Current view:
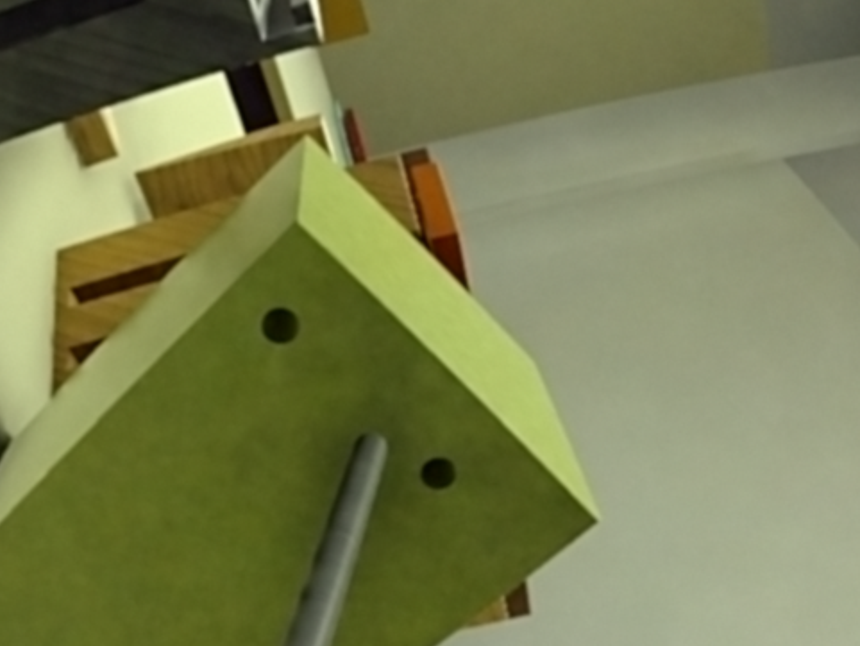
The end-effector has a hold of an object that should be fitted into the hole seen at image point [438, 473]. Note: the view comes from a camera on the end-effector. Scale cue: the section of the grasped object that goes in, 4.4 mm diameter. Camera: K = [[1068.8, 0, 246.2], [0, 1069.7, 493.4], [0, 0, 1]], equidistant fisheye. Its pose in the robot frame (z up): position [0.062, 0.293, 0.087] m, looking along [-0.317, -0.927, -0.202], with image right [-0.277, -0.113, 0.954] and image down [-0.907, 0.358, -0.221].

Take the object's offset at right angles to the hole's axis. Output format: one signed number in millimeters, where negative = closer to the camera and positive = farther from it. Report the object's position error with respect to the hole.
-7.4
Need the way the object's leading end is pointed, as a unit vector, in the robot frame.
[0.08, -0.98, 0.15]
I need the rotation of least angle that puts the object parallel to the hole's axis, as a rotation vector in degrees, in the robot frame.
[9, 1, 4]
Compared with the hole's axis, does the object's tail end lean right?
No
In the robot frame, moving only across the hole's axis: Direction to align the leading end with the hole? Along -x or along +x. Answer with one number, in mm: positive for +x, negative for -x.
-8.2
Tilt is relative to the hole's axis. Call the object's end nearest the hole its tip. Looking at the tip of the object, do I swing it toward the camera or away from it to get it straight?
Toward
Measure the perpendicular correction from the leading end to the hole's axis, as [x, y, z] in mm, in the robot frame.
[-8.2, -1.3, 7.4]
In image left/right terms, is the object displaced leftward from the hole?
Yes
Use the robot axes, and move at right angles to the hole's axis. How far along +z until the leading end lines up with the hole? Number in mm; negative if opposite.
+7.4
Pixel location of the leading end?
[372, 442]
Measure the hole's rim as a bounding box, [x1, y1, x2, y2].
[420, 457, 456, 489]
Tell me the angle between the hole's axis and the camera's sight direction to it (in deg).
29 deg
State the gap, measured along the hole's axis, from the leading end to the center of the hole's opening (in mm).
2.7 mm
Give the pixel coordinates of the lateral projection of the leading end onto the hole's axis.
[440, 483]
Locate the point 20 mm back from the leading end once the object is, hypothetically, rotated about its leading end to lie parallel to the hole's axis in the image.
[378, 520]
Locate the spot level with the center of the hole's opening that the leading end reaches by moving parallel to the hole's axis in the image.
[371, 433]
